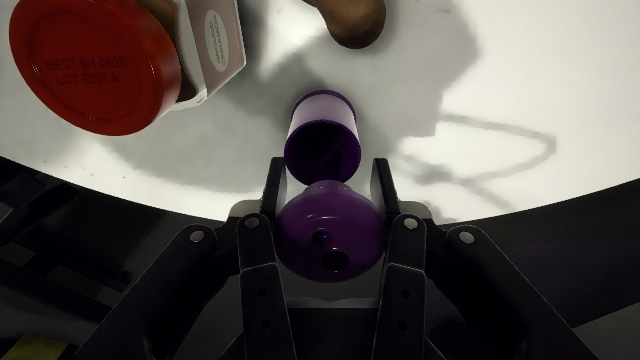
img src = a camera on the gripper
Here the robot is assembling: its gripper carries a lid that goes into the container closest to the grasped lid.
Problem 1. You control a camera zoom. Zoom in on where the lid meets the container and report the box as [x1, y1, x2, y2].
[230, 60, 460, 290]
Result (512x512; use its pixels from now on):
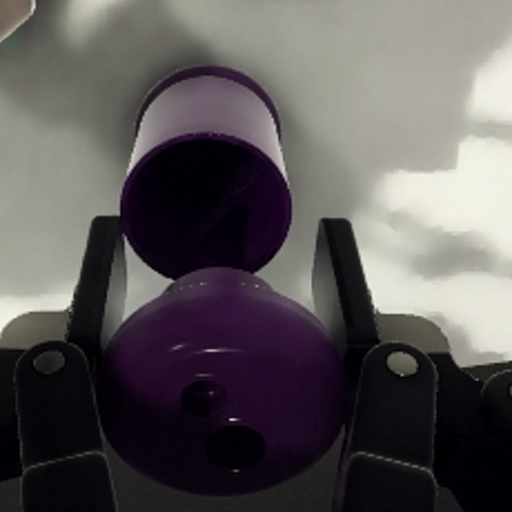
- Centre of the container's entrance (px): [205, 214]
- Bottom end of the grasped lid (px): [218, 325]
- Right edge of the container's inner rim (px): [286, 215]
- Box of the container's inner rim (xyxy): [126, 139, 285, 281]
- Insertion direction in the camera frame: [0.02, -0.53, 0.85]
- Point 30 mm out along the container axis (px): [203, 280]
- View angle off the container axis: 27°
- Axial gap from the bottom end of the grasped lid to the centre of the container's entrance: 32.7 mm
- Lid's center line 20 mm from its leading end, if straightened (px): [219, 389]
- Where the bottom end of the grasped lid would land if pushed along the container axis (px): [218, 248]
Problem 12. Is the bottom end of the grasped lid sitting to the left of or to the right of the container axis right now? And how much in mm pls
Right, 3.2 mm
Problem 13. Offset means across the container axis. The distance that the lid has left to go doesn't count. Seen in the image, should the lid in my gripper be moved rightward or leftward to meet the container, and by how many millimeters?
Leftward, 3.2 mm
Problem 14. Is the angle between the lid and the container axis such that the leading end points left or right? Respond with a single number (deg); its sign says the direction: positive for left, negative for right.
1
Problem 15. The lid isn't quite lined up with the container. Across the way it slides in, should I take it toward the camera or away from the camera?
toward
